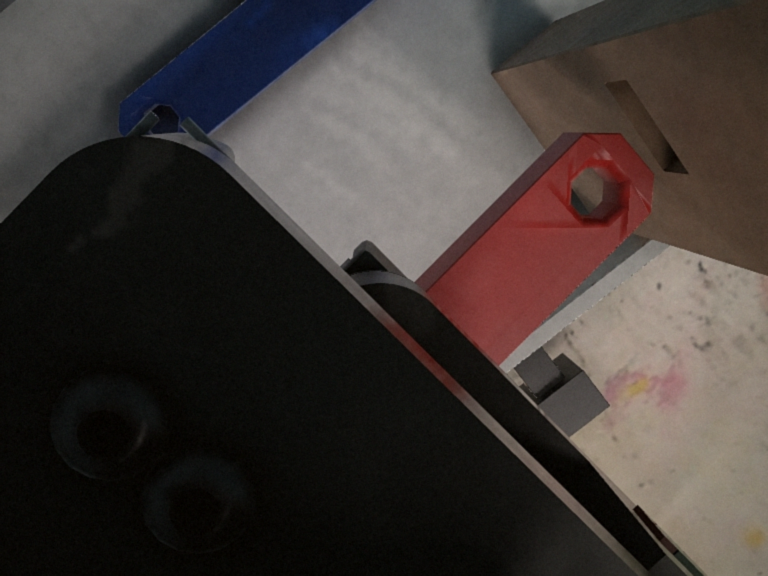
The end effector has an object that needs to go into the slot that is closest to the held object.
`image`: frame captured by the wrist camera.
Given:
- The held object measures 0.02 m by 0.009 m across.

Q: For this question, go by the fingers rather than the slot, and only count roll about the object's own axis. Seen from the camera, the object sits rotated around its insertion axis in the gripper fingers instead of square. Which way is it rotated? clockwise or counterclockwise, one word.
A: clockwise

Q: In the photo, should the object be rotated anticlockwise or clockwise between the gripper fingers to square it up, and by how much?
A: It should be rotated 3.3° anticlockwise between the fingers.

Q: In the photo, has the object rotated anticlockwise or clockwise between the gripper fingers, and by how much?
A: It has rotated 3.3° clockwise between the fingers.

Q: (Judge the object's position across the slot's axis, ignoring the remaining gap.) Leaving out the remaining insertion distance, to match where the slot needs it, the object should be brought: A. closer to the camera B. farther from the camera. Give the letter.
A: B

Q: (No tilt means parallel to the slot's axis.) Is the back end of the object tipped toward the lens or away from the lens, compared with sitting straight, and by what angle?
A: Toward the lens, 2.0°

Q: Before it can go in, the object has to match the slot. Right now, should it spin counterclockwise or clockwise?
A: counterclockwise

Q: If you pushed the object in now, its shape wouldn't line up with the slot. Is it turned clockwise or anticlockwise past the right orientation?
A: It's turned clockwise past it.

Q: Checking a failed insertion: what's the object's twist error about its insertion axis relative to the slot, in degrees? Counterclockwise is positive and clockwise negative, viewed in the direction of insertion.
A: -2.9°

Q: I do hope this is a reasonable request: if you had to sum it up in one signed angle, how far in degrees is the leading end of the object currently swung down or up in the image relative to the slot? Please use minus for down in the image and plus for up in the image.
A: +6.8°

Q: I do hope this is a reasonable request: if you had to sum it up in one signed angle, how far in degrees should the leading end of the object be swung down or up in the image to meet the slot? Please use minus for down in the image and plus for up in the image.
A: -6.8°

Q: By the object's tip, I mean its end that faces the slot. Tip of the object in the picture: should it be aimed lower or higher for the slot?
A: lower
